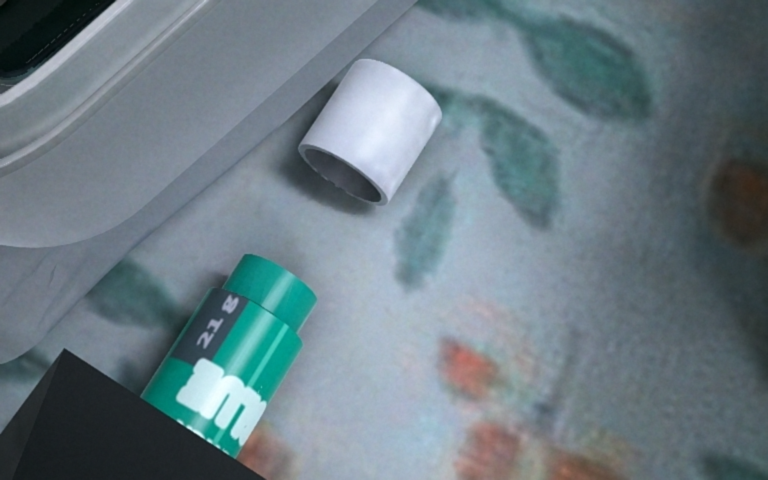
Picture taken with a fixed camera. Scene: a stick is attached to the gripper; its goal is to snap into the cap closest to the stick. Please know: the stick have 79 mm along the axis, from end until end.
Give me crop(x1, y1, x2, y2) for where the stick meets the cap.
crop(120, 20, 580, 480)
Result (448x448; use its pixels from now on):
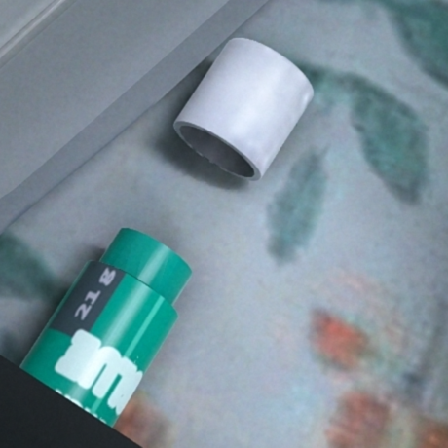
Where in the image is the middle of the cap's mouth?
x=216, y=151
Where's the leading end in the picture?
x=155, y=252
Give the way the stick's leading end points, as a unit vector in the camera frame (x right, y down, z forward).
[0.49, -0.81, 0.32]
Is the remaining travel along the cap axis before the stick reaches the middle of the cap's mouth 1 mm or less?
No
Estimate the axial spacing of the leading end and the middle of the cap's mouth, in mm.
28.3 mm
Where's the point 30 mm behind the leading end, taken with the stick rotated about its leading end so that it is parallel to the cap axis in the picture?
x=82, y=364
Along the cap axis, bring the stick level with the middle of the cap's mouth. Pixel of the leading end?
x=221, y=150
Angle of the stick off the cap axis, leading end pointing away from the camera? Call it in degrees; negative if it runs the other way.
6
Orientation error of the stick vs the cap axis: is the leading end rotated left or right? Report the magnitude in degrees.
Left, 1°
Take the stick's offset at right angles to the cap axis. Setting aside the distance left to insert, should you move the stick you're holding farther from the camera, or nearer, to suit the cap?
Farther
